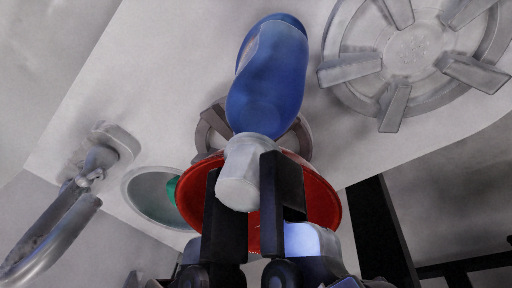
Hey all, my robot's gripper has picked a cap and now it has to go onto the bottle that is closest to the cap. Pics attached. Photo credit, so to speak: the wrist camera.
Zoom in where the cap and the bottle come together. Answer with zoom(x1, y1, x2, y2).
zoom(120, 40, 340, 260)
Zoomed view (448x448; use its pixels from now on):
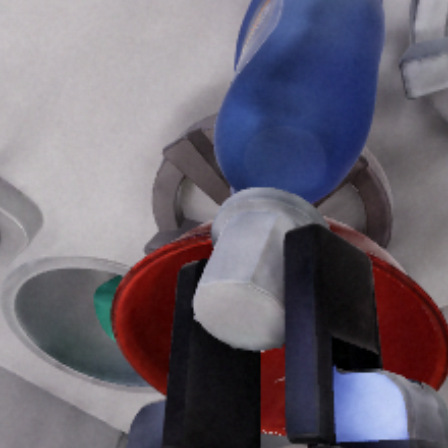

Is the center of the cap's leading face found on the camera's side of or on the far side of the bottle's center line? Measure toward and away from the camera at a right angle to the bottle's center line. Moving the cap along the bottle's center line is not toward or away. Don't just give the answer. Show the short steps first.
Leading end at x=273, y=235, bottle at x=284, y=164
Gap along the axis ≈ 33.5 mm
Pushed straight on, it lands at x=289, y=149
Its miss has a component of 15.5 px towards the camera
Scale that way ≈ 3.06 px/mm
Offset = 15.5 / 3.06 = 5.1 mm
So: camera's side

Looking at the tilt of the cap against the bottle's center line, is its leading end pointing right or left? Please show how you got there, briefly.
Leading end at x=273, y=235
20 mm back along its center line: x=246, y=303
If it were straight, that would be at x=260, y=307
The difference has a component of 14.2 px left
At about 5.32 px/mm, that's 14.2 / 5.32 = 2.7 mm
Its tail end leans asin(2.7 / 20) = 8° that way, so its leading end points right
So: right

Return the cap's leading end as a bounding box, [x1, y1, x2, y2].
[217, 185, 333, 278]

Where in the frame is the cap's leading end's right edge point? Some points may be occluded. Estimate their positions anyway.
x=332, y=251

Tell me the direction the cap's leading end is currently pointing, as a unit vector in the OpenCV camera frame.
[0.25, -0.60, 0.76]
